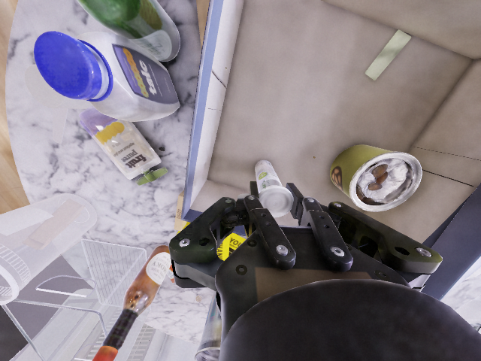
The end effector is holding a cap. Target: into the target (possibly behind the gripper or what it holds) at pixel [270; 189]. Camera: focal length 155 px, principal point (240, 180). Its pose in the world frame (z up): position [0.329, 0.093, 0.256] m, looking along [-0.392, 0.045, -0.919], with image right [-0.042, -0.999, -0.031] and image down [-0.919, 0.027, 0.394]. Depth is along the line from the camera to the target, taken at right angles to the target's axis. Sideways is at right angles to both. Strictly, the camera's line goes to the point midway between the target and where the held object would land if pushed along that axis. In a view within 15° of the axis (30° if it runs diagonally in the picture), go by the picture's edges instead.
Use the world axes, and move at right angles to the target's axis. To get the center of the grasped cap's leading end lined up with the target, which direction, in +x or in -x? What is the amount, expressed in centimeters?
0.91 cm -x
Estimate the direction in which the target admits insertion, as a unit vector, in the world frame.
[0.00, 0.00, -1.00]
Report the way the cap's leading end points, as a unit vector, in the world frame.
[0.08, 0.01, -1.00]
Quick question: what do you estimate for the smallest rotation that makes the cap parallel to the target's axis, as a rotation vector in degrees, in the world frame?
[0, 4, 0]
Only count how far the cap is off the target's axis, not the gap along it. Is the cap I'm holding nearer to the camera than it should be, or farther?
It's nearer than it should be.
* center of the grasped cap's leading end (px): (273, 197)
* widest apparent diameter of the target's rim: 23 px
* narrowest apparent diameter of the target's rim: 20 px
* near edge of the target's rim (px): (267, 179)
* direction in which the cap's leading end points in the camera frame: [0.02, -0.46, 0.89]
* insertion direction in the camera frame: [0.03, -0.39, 0.92]
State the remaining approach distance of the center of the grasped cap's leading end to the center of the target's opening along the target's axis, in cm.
Can't tell exactly from this far: roughly 3.20 to 5.20 cm. A closer look would settle it.
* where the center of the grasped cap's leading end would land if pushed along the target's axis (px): (268, 182)
